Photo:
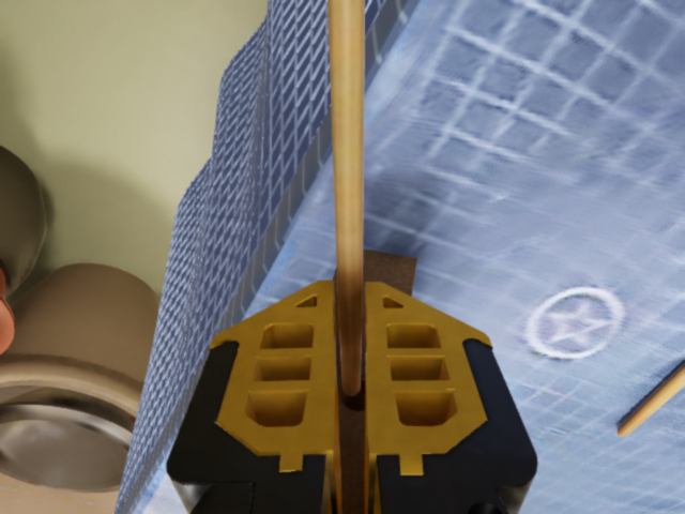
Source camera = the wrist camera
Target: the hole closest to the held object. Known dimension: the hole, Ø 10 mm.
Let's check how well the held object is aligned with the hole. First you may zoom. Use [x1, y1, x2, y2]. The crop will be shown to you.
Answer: [280, 320, 390, 430]
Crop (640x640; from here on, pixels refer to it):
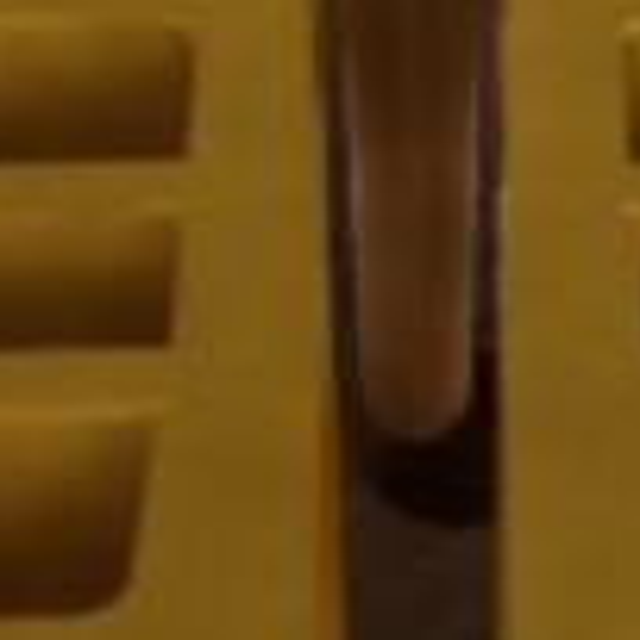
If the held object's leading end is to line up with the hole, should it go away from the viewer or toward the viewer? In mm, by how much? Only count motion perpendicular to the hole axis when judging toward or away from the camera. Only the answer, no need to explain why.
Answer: 0.5 mm away
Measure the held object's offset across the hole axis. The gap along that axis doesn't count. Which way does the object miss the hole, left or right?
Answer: left
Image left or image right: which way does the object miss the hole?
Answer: Image left
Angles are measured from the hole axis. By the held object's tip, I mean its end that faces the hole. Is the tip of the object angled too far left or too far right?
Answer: Too far right
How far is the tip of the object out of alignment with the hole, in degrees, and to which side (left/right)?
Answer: 5 degrees, right
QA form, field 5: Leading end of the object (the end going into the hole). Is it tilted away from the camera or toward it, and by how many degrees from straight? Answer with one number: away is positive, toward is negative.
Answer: -9°
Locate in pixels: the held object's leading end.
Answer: (416, 420)
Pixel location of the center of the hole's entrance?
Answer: (455, 435)
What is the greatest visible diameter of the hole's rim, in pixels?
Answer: 212
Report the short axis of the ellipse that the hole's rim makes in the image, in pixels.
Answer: 180
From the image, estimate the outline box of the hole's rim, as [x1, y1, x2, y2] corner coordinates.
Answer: [351, 346, 559, 527]
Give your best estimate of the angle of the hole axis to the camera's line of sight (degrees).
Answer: 31
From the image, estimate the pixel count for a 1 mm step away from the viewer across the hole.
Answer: 18.0
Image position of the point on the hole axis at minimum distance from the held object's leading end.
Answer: (457, 416)
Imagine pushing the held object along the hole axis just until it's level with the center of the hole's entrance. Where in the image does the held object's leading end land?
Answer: (414, 439)
